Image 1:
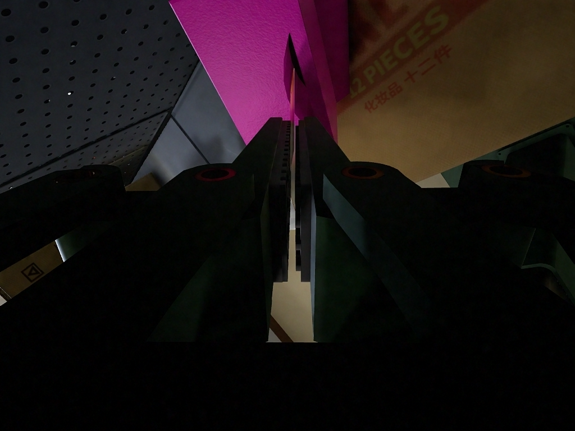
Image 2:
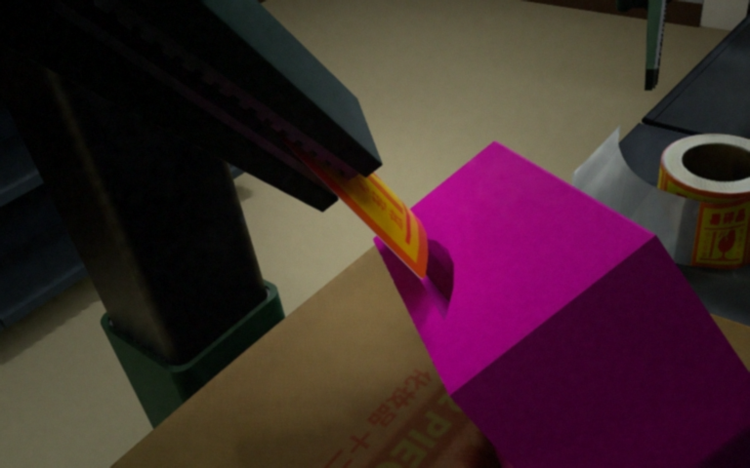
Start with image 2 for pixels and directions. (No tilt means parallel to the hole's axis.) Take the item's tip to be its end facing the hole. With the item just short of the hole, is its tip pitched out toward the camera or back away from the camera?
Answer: Back away from the camera
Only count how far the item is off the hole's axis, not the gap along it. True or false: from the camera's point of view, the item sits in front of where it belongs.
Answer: False
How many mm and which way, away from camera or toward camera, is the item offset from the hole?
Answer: 9.7 mm away from the camera.
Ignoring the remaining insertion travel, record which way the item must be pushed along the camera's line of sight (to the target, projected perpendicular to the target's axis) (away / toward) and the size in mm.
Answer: Toward, 9.7 mm
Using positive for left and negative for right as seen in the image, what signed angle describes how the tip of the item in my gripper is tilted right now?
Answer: -4°
